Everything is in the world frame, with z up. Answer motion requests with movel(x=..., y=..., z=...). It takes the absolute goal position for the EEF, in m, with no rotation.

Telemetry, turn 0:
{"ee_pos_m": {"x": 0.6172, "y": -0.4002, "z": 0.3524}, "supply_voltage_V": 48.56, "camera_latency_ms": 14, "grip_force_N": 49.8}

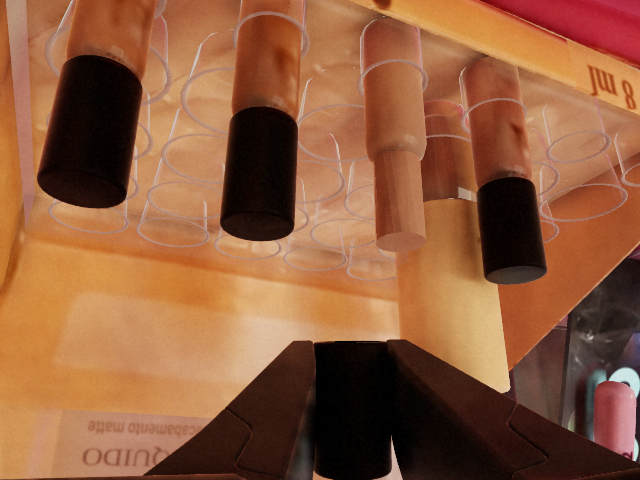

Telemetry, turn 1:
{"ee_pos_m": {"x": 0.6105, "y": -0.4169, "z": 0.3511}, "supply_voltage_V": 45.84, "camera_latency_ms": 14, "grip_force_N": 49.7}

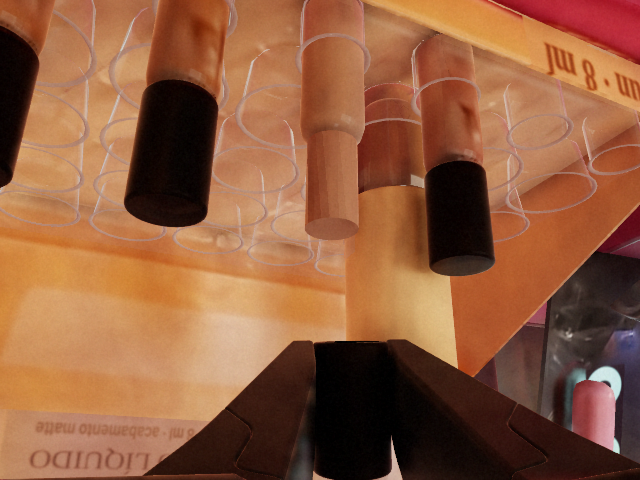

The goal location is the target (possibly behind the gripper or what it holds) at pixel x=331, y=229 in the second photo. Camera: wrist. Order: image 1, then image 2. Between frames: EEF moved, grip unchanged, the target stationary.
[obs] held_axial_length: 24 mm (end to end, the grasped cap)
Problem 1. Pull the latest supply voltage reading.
45.84 V

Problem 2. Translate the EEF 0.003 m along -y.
movel(x=0.6105, y=-0.4199, z=0.3511)

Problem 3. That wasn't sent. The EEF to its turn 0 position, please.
movel(x=0.6172, y=-0.4002, z=0.3524)

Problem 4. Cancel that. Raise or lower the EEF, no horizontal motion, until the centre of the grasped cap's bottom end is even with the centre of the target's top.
movel(x=0.6105, y=-0.4169, z=0.3291)
